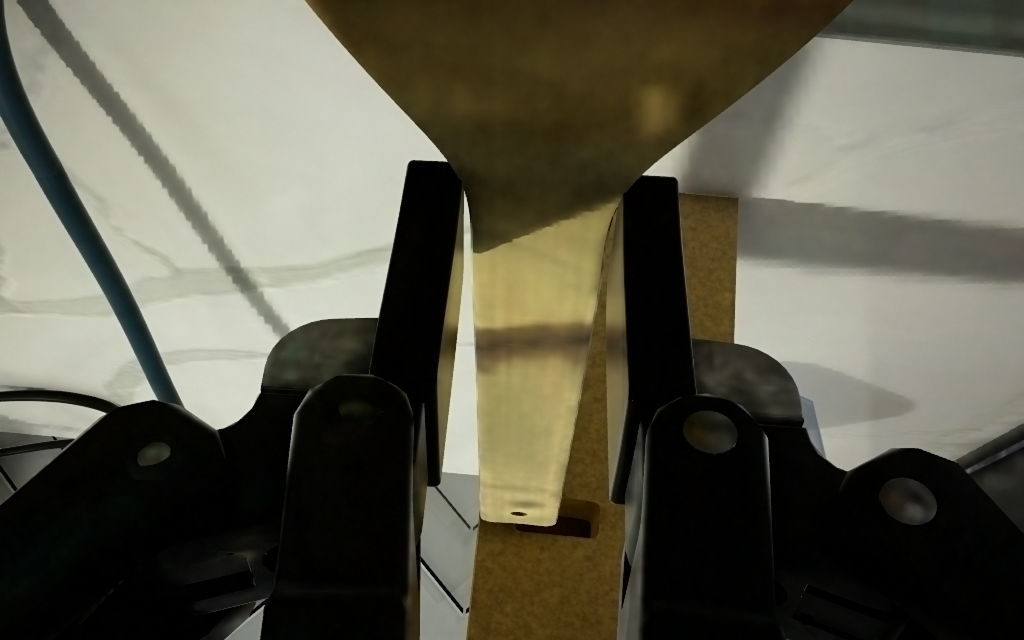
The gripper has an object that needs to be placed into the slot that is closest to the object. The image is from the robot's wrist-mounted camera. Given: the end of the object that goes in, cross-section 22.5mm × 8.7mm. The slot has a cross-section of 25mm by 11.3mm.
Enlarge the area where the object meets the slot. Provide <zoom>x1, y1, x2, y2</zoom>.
<zoom>430, 330, 730, 630</zoom>
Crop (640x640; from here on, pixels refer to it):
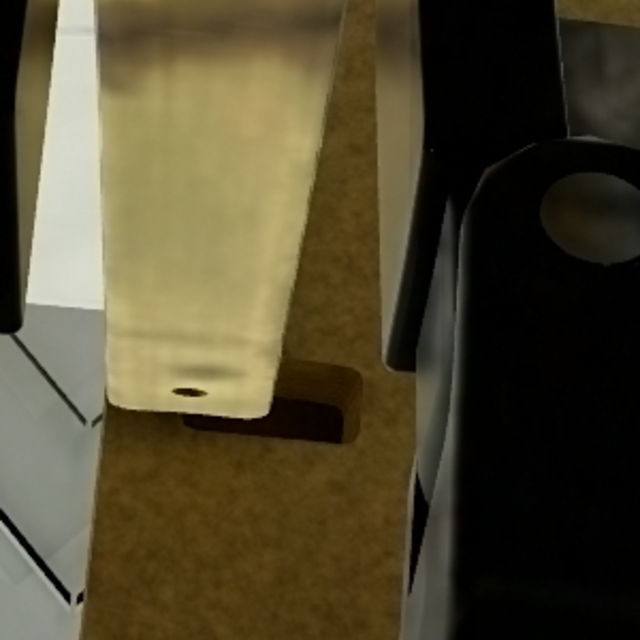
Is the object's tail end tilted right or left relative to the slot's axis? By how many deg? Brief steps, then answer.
Leading end at [189, 386]
50 mm back along its center line: [197, 289]
If it were straight, that would be at [195, 321]
The difference has a component of 2.8 px right
At about 8.42 px/mm, that's 2.8 / 8.42 = 0.3 mm
Its tail end leans asin(0.3 / 50) = 0° that way
Answer: 0°
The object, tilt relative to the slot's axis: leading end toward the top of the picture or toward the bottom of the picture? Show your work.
Leading end at [189, 386]
50 mm back along its center line: [197, 289]
If it were straight, that would be at [195, 321]
The difference has a component of 32.1 px toward the top of the picture
At about 8.36 px/mm, that's 32.1 / 8.36 = 3.8 mm
Its tail end leans asin(3.8 / 50) = 4° that way, so its leading end points toward the bottom of the picture
Answer: Down
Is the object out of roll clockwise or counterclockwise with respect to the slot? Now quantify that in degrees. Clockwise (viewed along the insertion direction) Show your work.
Across its leading end, its midline runs from [120, 381] to [259, 392]
Matched to the slot, that would run from [120, 380] to [259, 393]
So it's rolled about 1° counterclockwise
Answer: Counterclockwise, 1°
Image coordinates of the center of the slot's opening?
[272, 396]
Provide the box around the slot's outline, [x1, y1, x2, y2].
[182, 352, 362, 444]
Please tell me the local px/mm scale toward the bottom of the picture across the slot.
7.2
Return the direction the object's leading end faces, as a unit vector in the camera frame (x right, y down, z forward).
[-0.01, 0.40, 0.92]
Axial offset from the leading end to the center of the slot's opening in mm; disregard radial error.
Can't tell exactly from nearly end-on: roughly 0 to 11 mm. A side view would settle it.
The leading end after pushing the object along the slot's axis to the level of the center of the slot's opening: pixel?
[189, 389]
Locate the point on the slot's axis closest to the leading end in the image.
[273, 393]
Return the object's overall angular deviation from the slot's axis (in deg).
4°
